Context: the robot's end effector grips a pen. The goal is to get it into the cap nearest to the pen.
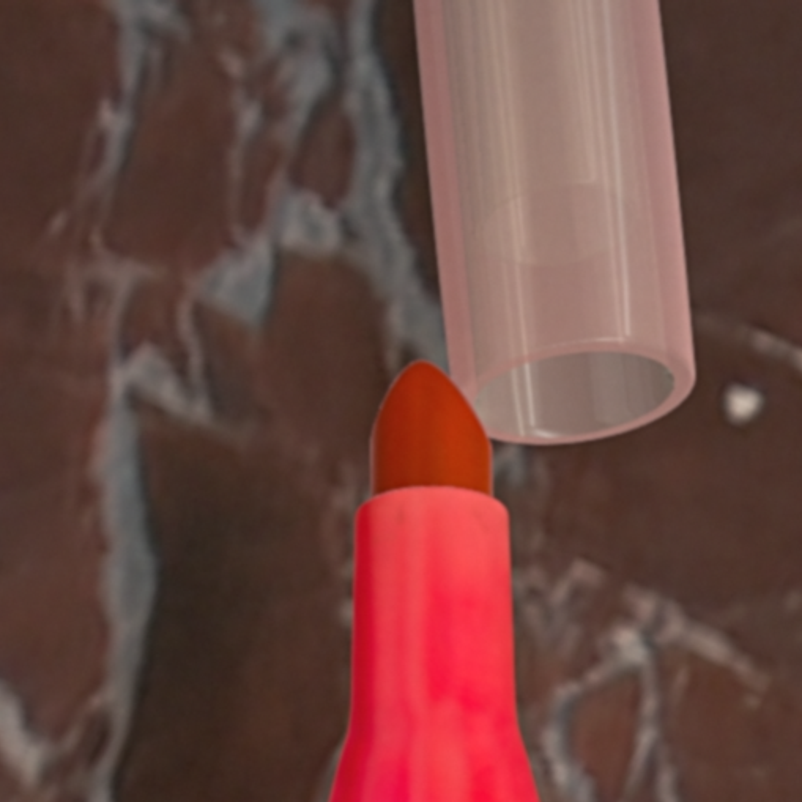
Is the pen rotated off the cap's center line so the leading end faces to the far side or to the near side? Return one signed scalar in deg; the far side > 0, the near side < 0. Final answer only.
1
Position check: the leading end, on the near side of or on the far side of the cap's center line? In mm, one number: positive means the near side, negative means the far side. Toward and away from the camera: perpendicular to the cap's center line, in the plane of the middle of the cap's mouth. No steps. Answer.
17
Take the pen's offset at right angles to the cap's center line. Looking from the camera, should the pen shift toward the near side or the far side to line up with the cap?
Far side
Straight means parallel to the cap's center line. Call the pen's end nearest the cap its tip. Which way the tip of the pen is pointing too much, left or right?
It points too much to the right.
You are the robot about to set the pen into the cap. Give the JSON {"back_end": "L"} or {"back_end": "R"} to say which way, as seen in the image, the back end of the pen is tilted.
{"back_end": "L"}
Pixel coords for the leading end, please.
[430, 379]
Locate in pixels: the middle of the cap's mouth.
[573, 396]
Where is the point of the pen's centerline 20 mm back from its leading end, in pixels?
[433, 768]
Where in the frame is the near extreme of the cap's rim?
[573, 355]
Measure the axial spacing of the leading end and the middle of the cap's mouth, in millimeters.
5 mm
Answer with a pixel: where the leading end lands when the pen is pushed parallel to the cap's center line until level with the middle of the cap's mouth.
[421, 277]
